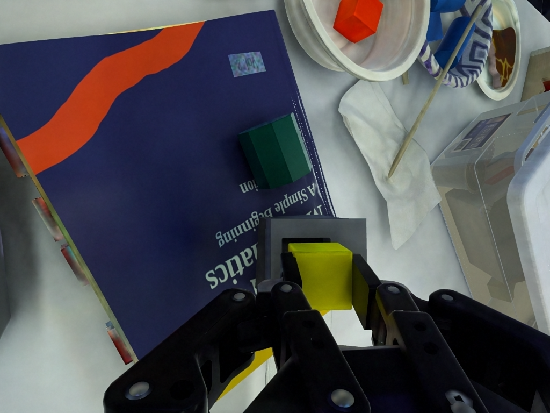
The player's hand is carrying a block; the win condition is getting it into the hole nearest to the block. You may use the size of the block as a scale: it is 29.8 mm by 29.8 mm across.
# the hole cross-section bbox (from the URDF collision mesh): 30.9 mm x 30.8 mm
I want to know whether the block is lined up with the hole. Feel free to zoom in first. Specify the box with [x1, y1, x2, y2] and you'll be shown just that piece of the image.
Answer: [260, 200, 370, 310]
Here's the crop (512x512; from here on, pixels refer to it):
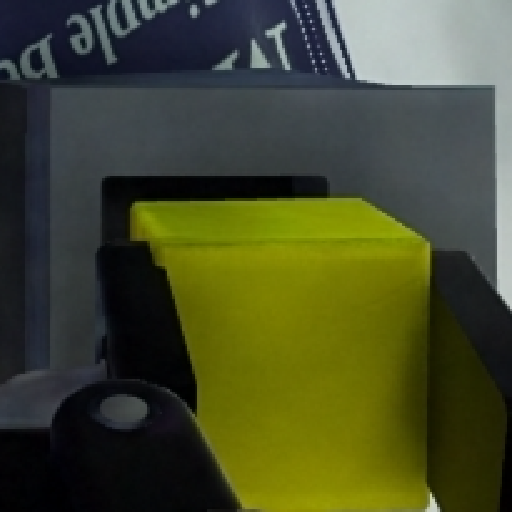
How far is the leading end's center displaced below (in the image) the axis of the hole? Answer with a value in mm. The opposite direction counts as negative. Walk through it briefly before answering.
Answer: Leading end at [247, 315], hole at [216, 292]
Gap along the axis ≈ 9.0 mm
Pushed straight in, it lands at [231, 306]
Its miss has a component of 14.2 px toward the bottom of the picture
Scale that way ≈ 7.63 px/mm
Offset = 14.2 / 7.63 = 1.9 mm
=> 1.9
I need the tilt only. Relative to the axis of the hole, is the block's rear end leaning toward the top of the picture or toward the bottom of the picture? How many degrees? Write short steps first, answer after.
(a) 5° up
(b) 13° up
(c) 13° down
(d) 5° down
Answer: Leading end at [247, 315]
20 mm back along its center line: [277, 357]
If it were straight, that would be at [288, 340]
The difference has a component of 16.7 px toward the bottom of the picture
At about 8.94 px/mm, that's 16.7 / 8.94 = 1.9 mm
Its rear end leans asin(1.9 / 20) = 5° that way, so its leading end points toward the top of the picture
=> d
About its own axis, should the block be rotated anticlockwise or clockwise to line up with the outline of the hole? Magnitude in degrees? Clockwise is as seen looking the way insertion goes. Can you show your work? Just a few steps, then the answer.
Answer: Across its leading end, its midline runs from [130, 318] to [363, 313]
Matched to the hole, that would run from [130, 316] to [363, 315]
So it's rolled about 1° anticlockwise
=> 1° clockwise
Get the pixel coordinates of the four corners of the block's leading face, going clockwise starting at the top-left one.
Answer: [129, 200], [363, 196], [363, 429], [131, 435]
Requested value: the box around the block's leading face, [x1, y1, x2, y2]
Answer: [129, 196, 363, 435]
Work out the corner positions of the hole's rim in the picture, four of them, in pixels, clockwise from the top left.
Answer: [101, 175], [328, 175], [330, 408], [100, 413]
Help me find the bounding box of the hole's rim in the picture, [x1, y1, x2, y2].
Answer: [100, 175, 330, 413]
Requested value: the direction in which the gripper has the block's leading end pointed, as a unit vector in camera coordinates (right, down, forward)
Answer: [-0.05, -0.04, 1.00]
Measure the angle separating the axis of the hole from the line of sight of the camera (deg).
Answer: 14
